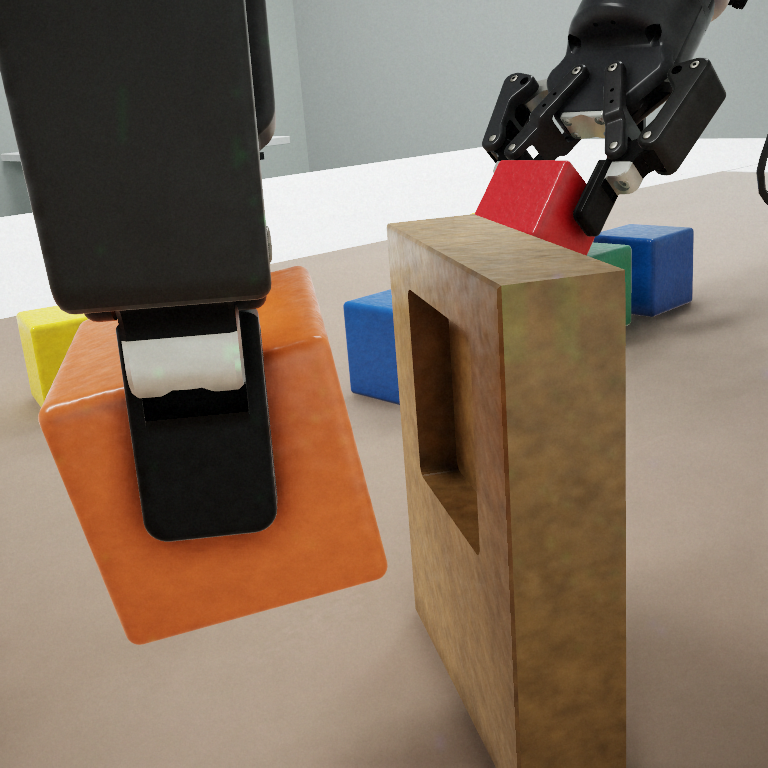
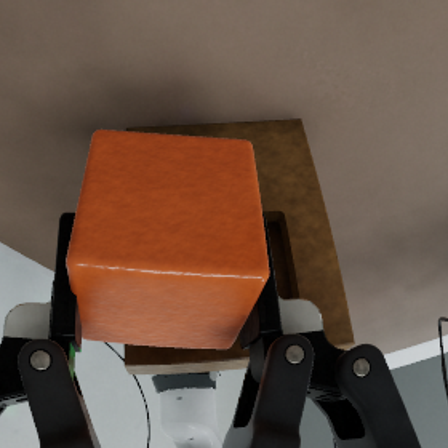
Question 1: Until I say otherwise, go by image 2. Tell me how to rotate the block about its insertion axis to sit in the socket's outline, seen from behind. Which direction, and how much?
Counterclockwise, 4.5 degrees
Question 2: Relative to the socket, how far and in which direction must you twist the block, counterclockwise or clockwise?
Twist it 4.5° counterclockwise.
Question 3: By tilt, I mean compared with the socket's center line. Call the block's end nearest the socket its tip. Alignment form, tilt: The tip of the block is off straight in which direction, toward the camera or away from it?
The tip is off straight by 9.9° toward the camera.
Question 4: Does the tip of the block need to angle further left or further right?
Further right
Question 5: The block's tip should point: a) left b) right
b
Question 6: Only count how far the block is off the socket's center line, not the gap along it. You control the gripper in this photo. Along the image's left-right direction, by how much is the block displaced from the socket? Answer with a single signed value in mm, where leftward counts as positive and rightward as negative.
+27.0 mm
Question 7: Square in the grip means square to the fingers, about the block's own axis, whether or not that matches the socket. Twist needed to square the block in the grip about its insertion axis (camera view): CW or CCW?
CCW
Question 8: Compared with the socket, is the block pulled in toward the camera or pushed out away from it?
Pulled in
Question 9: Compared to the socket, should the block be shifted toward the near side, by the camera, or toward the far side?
Toward the far side, 21.2 mm.
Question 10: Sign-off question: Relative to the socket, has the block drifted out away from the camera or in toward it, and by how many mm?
In toward the camera, 21.2 mm
